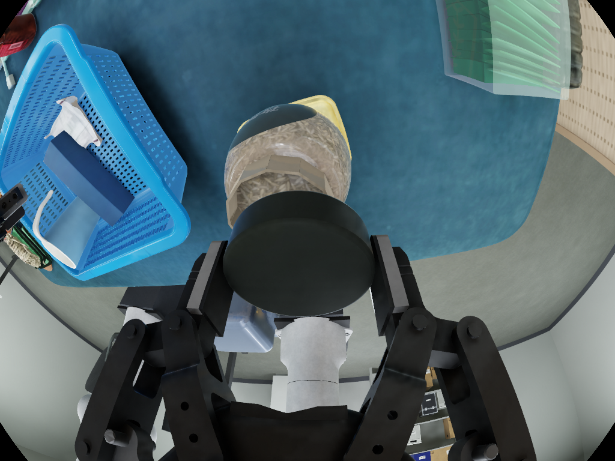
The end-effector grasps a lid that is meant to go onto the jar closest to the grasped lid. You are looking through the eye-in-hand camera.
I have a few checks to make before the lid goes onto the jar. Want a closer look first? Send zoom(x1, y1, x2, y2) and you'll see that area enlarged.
zoom(220, 100, 470, 350)
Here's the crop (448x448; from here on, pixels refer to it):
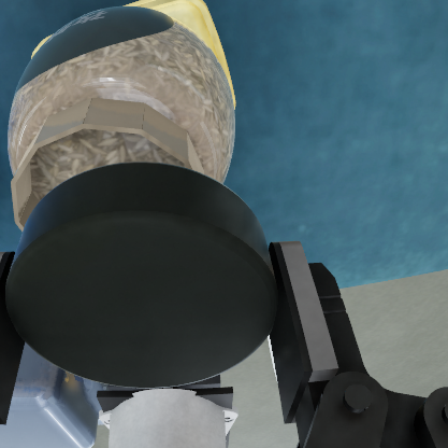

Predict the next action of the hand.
Shift the lid 11.4 mm left and 1.4 mm towards the camera. Then guide it straight on.
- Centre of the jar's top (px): [106, 212]
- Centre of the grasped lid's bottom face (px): [143, 263]
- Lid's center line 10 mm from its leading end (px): [142, 292]
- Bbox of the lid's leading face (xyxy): [23, 159, 265, 334]
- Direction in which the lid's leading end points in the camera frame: [0.01, -0.67, 0.75]
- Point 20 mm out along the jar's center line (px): [98, 262]
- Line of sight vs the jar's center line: 40 deg
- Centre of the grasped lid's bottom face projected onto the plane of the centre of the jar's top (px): [146, 220]
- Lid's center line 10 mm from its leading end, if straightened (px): [141, 292]
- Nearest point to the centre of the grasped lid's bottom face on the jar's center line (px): [99, 254]
